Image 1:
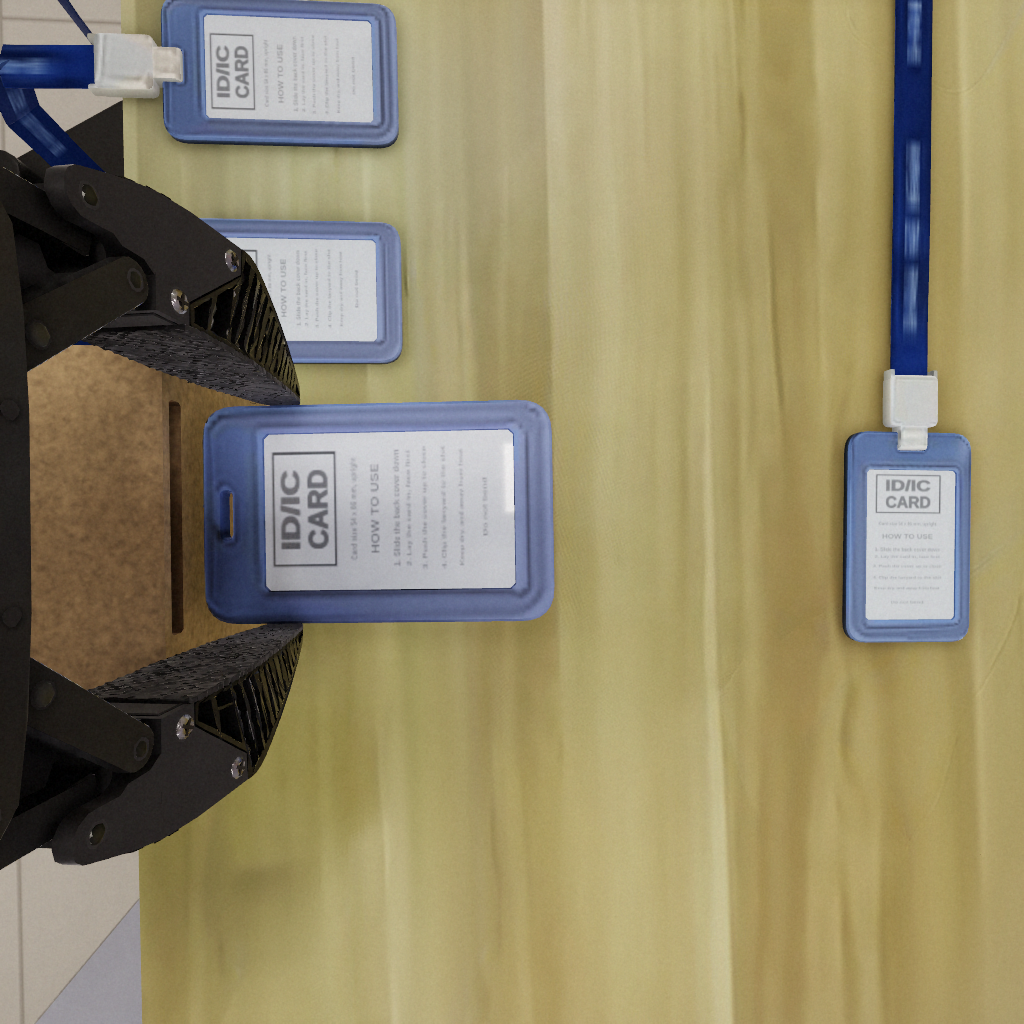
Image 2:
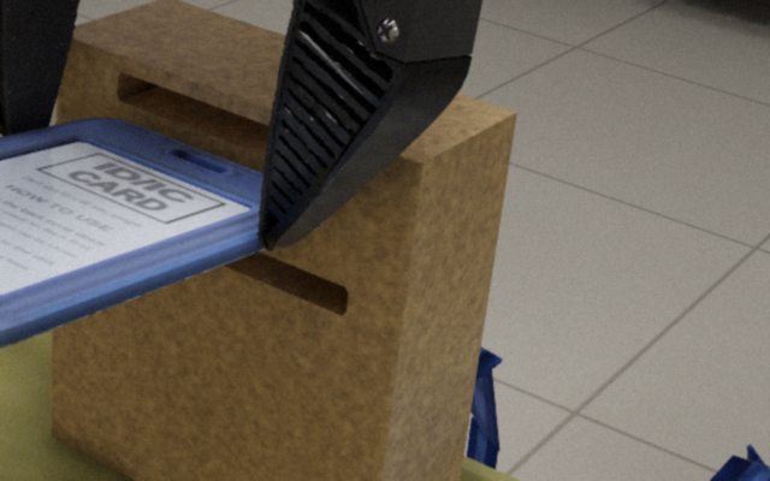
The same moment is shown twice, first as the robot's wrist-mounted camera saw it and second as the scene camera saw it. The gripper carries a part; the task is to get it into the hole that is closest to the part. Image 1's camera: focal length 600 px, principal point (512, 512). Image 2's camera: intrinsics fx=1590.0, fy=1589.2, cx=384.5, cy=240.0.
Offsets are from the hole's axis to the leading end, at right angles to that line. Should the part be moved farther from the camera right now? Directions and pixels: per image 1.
No
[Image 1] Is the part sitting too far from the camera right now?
Yes
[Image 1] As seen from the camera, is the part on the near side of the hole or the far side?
far
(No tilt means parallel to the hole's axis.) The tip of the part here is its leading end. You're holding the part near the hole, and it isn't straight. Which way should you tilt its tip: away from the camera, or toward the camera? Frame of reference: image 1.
toward
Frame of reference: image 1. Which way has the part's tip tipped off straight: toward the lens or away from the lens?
Away from the lens, by 7°.
